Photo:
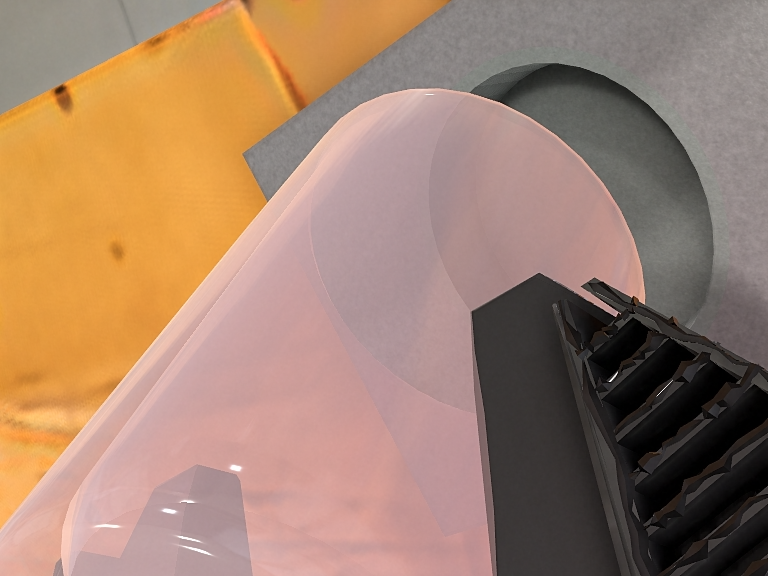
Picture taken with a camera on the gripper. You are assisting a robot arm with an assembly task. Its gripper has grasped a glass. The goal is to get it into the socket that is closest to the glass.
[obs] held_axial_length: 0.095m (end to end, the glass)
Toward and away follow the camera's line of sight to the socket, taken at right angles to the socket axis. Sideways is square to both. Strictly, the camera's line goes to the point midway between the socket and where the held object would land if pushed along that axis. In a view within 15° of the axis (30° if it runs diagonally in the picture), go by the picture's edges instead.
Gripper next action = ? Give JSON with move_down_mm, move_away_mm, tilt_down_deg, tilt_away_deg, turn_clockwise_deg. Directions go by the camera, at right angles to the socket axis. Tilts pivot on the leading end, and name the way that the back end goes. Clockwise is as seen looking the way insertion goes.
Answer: {"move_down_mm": 2.3, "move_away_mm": -2.0, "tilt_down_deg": -17, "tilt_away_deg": 2, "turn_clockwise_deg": 0}
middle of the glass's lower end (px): (465, 268)
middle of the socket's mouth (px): (560, 225)
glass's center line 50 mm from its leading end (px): (380, 450)
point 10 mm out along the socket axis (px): (545, 235)
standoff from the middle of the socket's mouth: 43 mm
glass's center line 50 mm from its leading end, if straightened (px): (303, 363)
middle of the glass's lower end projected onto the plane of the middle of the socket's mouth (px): (547, 221)
